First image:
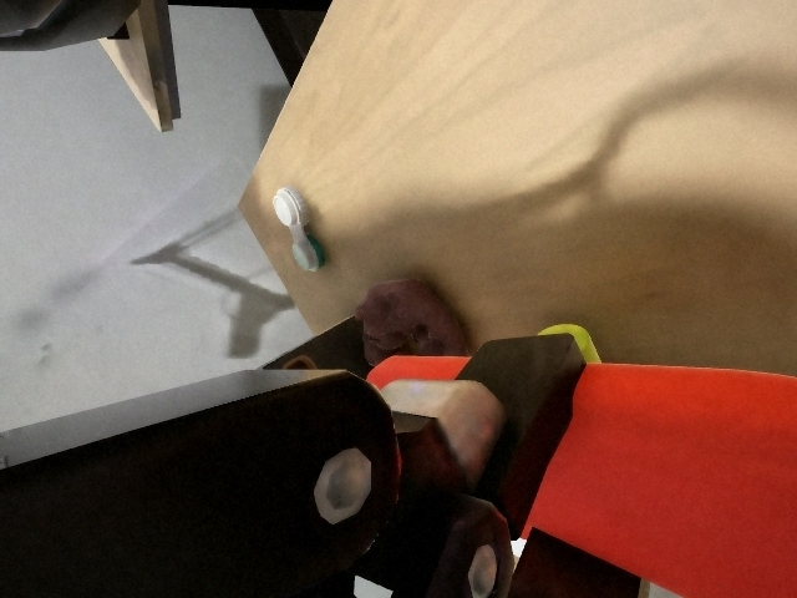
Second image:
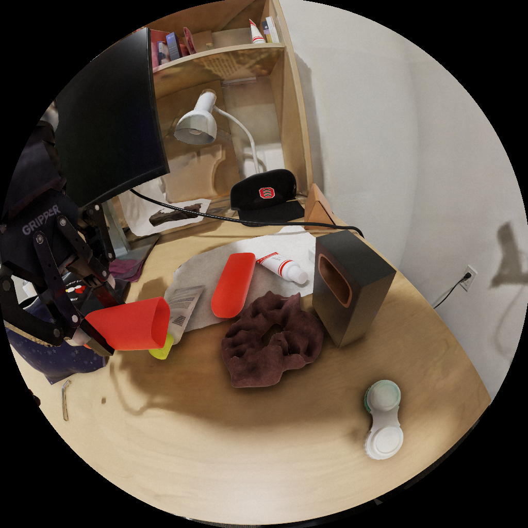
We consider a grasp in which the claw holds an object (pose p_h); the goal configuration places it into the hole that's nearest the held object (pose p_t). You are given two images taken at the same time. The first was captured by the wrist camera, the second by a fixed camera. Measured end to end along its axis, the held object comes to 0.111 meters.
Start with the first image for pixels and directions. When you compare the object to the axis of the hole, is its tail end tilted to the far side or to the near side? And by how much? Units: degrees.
4.0 degrees to the far side
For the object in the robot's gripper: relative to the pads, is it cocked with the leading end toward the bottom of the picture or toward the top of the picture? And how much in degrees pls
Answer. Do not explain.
0.5 degrees down
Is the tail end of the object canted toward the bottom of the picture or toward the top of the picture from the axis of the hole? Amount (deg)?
3.7 degrees down
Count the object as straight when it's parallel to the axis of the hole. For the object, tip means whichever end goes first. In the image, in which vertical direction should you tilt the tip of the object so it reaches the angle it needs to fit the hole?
Down
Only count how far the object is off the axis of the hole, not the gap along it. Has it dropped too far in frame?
Yes
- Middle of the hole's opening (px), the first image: (308, 388)
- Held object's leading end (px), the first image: (403, 410)
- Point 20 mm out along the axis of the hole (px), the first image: (316, 388)
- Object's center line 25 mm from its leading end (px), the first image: (450, 422)
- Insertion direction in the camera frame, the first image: [-0.52, 0.22, 0.83]
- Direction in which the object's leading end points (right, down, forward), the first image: [-0.57, 0.14, 0.81]
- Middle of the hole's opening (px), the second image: (333, 279)
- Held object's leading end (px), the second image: (161, 321)
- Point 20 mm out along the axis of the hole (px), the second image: (310, 287)
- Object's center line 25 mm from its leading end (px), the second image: (136, 324)
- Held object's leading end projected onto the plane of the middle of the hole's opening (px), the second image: (331, 272)
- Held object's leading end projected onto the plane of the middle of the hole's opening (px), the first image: (305, 396)
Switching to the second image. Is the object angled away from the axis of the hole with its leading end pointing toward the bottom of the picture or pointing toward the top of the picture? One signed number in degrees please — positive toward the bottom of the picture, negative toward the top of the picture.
3.6
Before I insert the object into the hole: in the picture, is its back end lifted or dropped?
Lifted
